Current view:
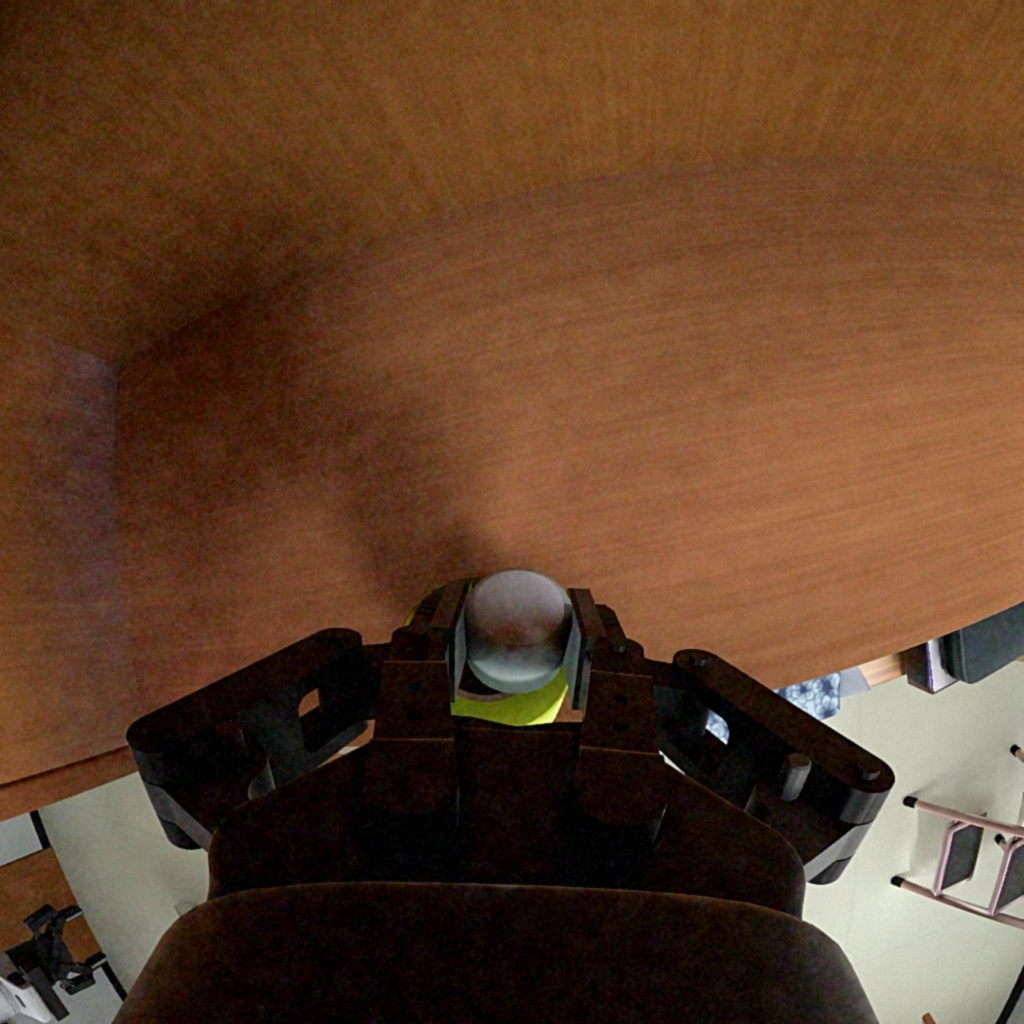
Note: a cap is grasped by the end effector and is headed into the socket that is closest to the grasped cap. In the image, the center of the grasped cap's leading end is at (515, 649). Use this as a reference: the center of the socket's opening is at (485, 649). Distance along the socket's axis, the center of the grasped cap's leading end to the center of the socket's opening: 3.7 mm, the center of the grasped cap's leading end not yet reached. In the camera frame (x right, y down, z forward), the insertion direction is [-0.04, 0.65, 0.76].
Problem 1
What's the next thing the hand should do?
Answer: Tilt the cap's back end 5° toward the camera, pivoting on its leading end. Move the cap 9 mm left and 1 mm away from the camera. Then push it straight in.
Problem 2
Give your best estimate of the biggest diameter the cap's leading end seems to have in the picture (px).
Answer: 98
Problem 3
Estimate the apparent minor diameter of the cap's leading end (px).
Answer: 84
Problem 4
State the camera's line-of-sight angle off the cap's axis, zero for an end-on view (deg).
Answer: 30
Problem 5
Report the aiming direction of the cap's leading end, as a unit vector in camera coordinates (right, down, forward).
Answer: [-0.04, 0.71, 0.70]
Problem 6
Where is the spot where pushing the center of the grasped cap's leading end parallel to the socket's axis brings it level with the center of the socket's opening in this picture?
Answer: (514, 654)
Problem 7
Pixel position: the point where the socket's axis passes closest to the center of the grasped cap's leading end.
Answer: (485, 644)
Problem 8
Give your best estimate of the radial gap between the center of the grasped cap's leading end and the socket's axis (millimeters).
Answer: 10
